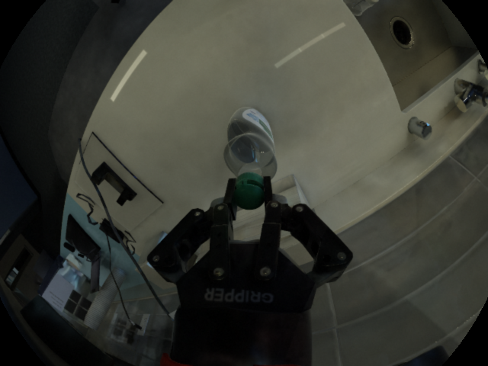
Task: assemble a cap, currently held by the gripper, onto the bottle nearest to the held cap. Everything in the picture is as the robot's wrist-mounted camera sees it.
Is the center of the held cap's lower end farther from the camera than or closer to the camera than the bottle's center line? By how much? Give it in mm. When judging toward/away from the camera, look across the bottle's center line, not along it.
Farther, 5.5 mm
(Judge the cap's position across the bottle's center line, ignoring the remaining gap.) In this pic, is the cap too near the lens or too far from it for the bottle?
Too far
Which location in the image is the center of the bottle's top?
(250, 173)
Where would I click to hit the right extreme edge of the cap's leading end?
(265, 186)
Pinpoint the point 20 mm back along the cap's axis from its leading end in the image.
(249, 197)
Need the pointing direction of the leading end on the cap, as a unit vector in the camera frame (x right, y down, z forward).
[0.06, -0.55, 0.83]
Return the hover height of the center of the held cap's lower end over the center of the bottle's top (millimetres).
13.7 mm
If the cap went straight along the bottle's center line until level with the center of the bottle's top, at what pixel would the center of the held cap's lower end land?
(250, 177)
